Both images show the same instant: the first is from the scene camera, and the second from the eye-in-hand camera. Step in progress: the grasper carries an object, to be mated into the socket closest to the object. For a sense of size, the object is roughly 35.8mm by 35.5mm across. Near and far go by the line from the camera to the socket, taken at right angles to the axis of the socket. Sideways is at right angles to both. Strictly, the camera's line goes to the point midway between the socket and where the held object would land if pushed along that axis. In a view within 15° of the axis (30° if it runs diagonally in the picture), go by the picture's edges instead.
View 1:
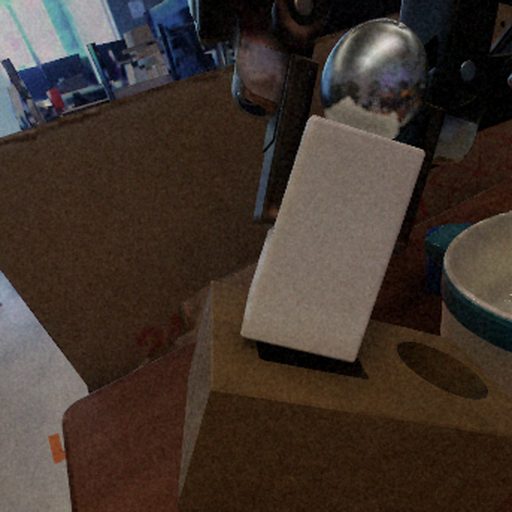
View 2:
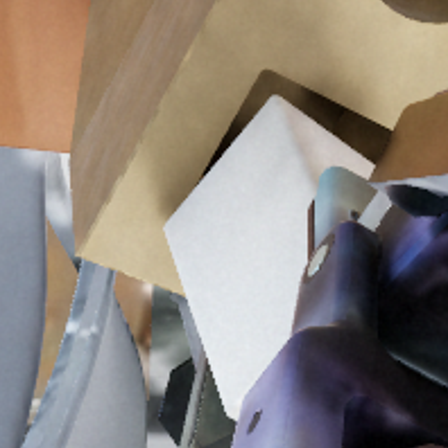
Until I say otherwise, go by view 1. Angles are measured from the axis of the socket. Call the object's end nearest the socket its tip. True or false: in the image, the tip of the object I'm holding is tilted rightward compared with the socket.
True
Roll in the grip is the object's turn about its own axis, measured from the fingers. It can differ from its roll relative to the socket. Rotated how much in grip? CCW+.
-8°
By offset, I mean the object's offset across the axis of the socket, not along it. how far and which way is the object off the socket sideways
4.5 mm left
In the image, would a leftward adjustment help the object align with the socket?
No
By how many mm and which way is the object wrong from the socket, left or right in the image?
4.5 mm left
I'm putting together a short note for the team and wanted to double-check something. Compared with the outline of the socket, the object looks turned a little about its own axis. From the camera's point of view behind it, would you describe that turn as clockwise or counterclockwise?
Clockwise
